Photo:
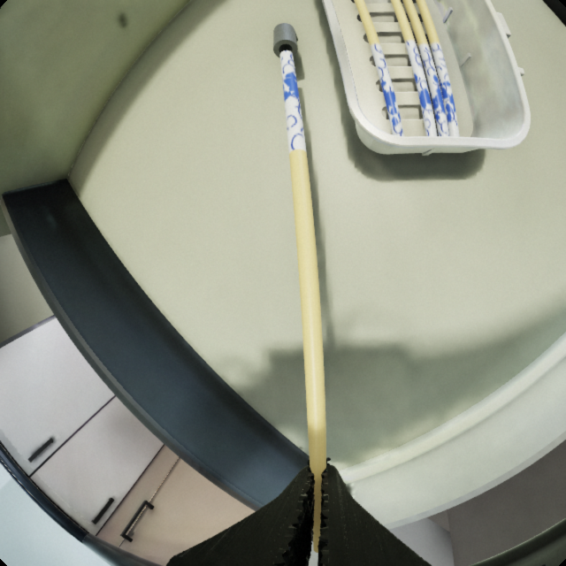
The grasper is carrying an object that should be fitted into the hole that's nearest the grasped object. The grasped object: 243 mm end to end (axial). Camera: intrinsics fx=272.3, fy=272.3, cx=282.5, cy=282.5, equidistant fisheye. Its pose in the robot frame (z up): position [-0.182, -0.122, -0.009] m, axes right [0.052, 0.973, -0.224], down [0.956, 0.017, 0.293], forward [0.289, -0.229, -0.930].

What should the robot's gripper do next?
Swing the object's tail end 9 degrees toward the camera, pivoting on its leading end. Then push it straight in.

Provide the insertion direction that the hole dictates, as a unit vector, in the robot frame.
[-0.82, -0.11, -0.56]

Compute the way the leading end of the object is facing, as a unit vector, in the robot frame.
[-0.90, -0.11, -0.42]
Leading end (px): [286, 54]
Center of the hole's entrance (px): [285, 49]
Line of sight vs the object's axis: 33 degrees
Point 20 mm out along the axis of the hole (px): [286, 63]
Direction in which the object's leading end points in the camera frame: [-0.06, -0.99, 0.15]
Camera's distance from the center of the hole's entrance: 17.7 cm
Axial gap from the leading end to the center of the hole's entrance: 8.6 mm
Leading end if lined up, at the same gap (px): [286, 54]
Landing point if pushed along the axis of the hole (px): [285, 48]
